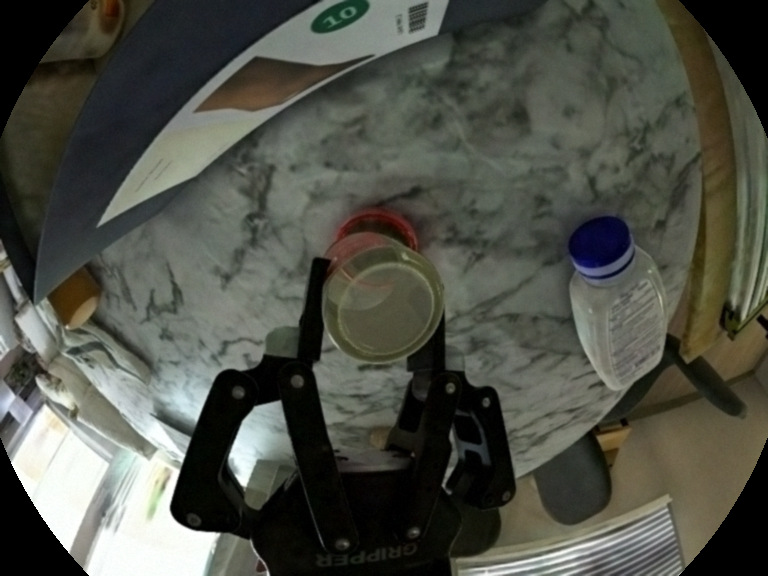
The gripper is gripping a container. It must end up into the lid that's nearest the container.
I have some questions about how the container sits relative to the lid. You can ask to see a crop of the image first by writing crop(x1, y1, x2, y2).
crop(230, 170, 430, 370)
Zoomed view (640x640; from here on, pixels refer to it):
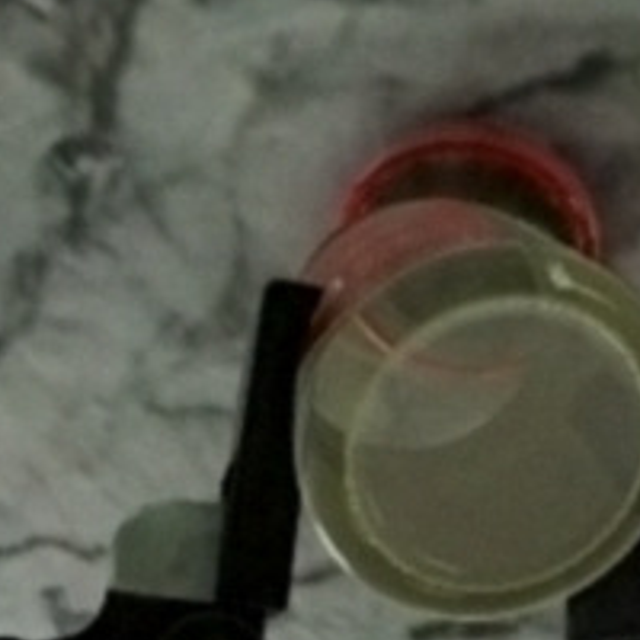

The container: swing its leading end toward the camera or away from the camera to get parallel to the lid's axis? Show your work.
Leading end at (416, 328)
30 mm back along its center line: (464, 397)
If it were straight, that would be at (378, 444)
The difference has a component of 57.4 px toward the camera
At about 6.44 px/mm, that's 57.4 / 6.44 = 8.9 mm
Its tail end leans asin(8.9 / 30) = 17° that way, so its leading end points away from the camera
Final answer: Toward

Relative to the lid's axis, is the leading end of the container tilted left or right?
Left

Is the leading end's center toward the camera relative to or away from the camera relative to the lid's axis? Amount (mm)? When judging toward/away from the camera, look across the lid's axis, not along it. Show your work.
Leading end at (416, 328), lid at (463, 268)
Gap along the axis ≈ 14.0 mm
Pushed straight in, it lands at (430, 288)
Its miss has a component of 28.4 px away from the camera
Scale that way ≈ 5.35 px/mm
Offset = 28.4 / 5.35 = 5.3 mm
Final answer: 5.3 mm away

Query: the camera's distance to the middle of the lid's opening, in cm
15.0 cm

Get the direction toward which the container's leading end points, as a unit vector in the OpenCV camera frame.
[-0.27, -0.33, 0.90]

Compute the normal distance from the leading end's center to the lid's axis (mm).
6.8
